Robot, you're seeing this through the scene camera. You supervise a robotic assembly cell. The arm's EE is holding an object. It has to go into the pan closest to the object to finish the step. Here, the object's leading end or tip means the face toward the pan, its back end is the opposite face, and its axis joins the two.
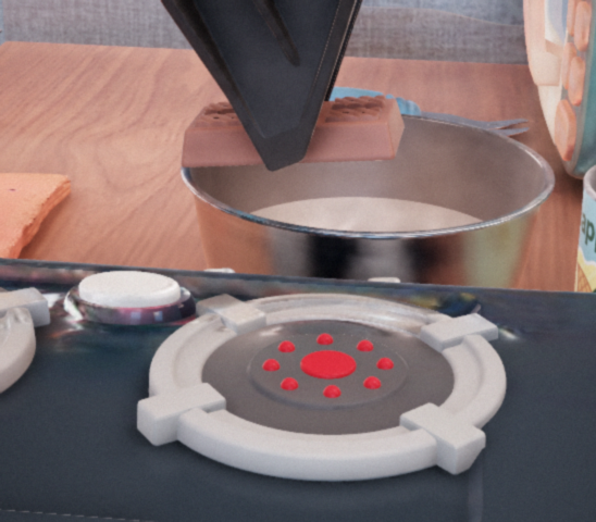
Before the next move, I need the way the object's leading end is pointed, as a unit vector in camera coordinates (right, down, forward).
[0.08, 0.93, 0.37]

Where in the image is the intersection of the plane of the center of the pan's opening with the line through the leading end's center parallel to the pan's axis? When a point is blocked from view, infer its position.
[295, 164]

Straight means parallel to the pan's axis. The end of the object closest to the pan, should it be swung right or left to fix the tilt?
It should be swung left.

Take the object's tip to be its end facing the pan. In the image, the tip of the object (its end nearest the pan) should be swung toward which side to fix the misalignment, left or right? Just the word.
left

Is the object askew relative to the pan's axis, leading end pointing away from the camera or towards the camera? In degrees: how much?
1 deg towards

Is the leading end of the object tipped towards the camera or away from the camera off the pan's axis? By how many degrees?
1 deg towards

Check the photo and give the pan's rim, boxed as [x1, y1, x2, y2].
[190, 113, 546, 230]

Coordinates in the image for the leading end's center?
[295, 147]

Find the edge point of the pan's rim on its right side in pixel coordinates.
[545, 169]

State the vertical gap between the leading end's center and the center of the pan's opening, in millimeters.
6

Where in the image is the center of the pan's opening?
[367, 165]

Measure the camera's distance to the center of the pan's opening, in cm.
45.8 cm

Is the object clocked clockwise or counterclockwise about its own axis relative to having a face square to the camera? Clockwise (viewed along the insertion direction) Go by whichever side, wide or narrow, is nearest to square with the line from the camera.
Clockwise

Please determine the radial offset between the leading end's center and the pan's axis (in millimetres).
23
